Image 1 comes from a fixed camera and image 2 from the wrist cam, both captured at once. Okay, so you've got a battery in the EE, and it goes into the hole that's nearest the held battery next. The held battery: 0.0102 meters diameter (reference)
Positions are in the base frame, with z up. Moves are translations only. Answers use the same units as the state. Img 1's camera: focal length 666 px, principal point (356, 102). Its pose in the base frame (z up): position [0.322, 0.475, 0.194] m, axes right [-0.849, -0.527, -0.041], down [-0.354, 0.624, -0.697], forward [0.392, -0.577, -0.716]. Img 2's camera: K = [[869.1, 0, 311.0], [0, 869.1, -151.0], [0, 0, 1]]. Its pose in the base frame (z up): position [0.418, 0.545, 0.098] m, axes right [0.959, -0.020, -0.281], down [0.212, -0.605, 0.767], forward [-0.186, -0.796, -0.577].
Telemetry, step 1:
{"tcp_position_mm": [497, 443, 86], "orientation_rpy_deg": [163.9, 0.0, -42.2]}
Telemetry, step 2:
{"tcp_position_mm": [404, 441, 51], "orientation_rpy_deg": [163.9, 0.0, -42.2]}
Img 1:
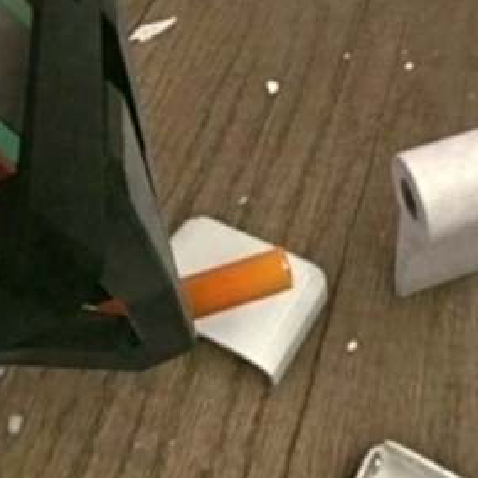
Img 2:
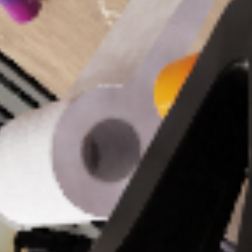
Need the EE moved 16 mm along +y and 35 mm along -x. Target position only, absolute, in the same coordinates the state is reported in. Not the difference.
[369, 457, 51]
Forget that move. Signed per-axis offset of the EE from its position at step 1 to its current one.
[-93, -2, -35]
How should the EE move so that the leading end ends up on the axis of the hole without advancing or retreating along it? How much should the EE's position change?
[4, -3, 3]
